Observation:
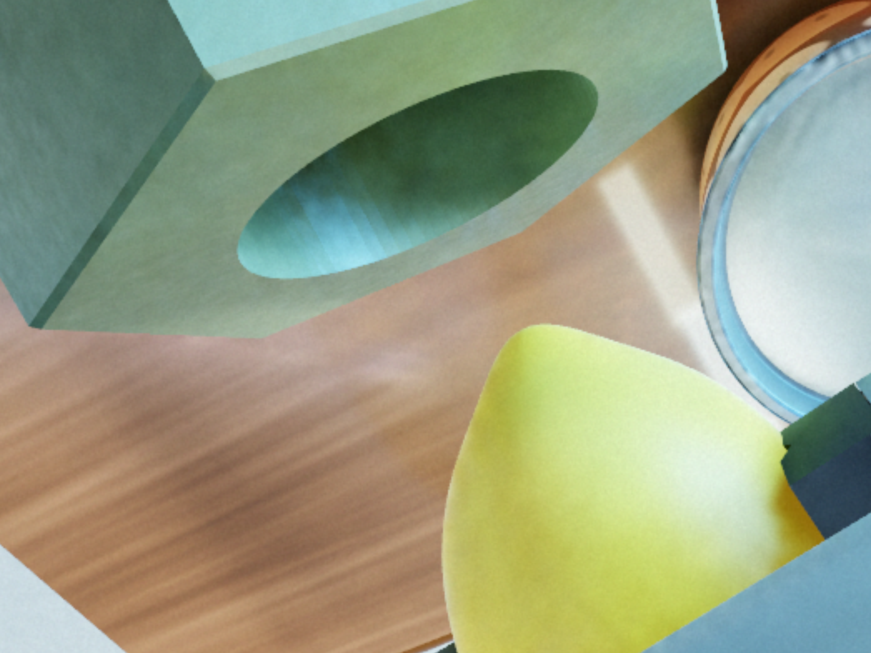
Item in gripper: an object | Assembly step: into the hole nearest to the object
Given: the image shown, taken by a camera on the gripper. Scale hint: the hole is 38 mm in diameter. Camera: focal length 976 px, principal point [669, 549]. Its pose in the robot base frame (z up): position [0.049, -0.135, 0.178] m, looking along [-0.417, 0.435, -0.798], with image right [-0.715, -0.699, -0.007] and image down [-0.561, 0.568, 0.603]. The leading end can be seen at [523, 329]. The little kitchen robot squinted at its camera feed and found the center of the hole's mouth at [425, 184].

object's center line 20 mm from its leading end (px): [611, 509]
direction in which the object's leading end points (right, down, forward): [-0.44, -0.89, -0.08]
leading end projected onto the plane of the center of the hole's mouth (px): [443, 175]
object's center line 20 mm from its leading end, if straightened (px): [614, 507]
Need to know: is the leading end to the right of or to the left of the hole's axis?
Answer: right
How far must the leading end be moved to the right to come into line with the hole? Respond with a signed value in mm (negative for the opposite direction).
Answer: -2.0
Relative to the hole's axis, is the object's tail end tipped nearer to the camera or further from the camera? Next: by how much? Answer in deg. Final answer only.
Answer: 2.1° nearer
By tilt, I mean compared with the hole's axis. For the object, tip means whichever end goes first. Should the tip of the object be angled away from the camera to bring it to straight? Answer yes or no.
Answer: no
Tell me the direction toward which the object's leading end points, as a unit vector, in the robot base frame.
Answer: [0.85, -0.24, -0.47]
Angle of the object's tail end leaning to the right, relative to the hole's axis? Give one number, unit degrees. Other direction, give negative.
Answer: -1.0
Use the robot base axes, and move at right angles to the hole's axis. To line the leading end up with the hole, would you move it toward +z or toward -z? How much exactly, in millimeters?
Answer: 0.6 mm +z
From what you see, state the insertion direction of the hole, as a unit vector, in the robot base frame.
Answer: [0.87, -0.24, -0.43]
